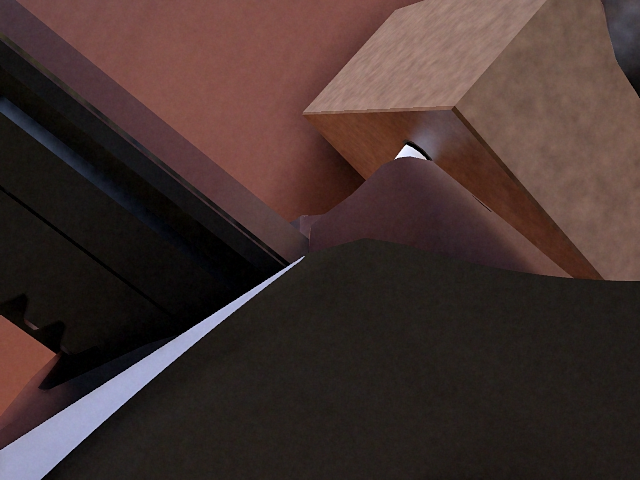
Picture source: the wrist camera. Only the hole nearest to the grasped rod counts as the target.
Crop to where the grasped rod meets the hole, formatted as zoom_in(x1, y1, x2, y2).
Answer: zoom_in(360, 90, 460, 190)
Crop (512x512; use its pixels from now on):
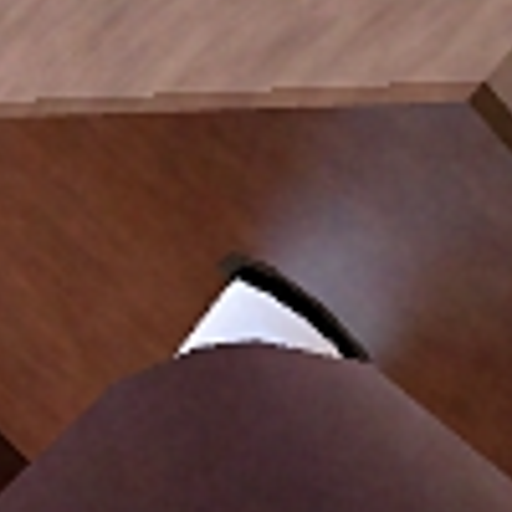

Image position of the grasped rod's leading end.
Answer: (289, 326)

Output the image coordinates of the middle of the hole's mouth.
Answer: (297, 323)

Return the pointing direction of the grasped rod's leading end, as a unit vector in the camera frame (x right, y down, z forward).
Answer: [0.61, -0.79, 0.02]

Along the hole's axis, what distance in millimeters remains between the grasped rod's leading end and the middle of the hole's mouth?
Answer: 1.0 mm

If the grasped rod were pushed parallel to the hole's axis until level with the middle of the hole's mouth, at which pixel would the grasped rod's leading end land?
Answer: (307, 306)

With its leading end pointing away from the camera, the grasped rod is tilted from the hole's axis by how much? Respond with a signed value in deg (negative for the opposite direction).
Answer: -5

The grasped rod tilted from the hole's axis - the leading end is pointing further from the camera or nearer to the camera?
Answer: Nearer

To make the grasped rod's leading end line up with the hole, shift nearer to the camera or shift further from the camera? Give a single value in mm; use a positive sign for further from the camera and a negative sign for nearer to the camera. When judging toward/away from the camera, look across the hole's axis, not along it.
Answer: 2.4

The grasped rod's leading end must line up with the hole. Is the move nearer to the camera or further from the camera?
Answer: Further

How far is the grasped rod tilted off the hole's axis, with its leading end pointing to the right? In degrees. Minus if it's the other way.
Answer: -4

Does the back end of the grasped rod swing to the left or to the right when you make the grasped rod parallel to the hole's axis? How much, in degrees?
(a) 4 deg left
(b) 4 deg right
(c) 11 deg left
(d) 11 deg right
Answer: a
